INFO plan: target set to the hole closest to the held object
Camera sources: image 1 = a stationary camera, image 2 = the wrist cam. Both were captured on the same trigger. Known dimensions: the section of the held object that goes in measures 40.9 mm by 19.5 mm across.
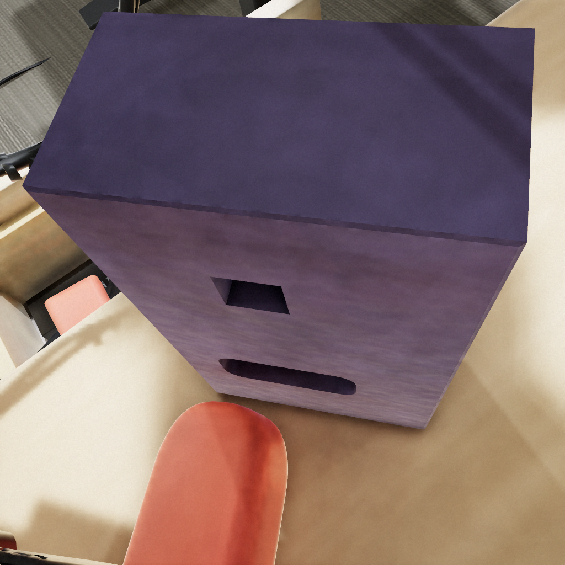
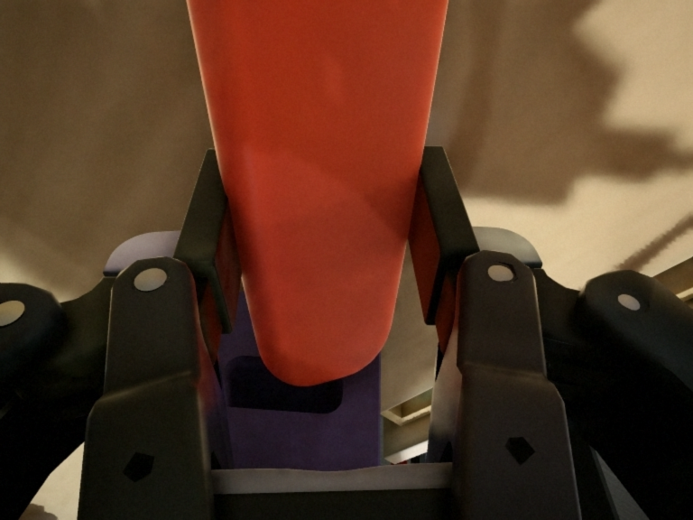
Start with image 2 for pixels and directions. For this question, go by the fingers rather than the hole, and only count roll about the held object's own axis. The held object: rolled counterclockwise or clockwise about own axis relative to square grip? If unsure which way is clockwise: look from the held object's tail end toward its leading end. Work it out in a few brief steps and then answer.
Across its leading end, its midline runs from [292, 370] to [353, 353]
Square in the fingers, that would run from [291, 362] to [355, 361]
So it's rolled about 16° counterclockwise
=> counterclockwise

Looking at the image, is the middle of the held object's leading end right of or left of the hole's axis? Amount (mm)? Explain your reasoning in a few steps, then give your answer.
Leading end at [324, 361], hole at [281, 383]
Gap along the axis ≈ 11.6 mm
Pushed straight in, it lands at [324, 382]
Its miss has a component of 42.1 px right
Scale that way ≈ 2.97 px/mm
Offset = 42.1 / 2.97 = 14.2 mm
=> right, 14.2 mm

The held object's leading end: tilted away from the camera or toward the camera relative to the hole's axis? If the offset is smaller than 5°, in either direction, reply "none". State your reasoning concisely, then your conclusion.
If it were straight, the held object would be seen about 36° from end-on
It's seen about 35° from end-on
Its tail end leans 36 - 35 = 1° toward the camera, so its leading end points away from the camera
=> none

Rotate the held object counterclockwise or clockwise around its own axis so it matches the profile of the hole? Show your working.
Across its leading end, its midline runs from [292, 370] to [353, 353]
Matched to the hole, that would run from [292, 359] to [355, 364]
So it's rolled about 23° counterclockwise
=> clockwise
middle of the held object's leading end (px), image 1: [234, 407]
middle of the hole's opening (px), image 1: [287, 377]
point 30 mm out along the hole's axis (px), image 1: [265, 479]
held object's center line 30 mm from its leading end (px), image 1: [209, 513]
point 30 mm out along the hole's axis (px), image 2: [275, 325]
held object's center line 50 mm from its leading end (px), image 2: [323, 242]
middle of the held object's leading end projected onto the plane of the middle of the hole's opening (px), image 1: [243, 370]

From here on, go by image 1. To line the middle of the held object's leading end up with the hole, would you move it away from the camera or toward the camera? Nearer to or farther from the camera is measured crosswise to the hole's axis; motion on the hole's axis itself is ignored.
toward

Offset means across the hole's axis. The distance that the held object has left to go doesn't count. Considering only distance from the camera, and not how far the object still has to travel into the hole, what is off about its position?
It is too far from the camera
